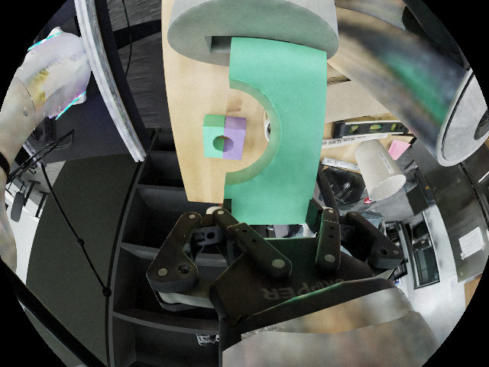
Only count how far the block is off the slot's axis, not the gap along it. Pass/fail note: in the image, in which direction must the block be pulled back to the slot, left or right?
Left
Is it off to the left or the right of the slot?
right
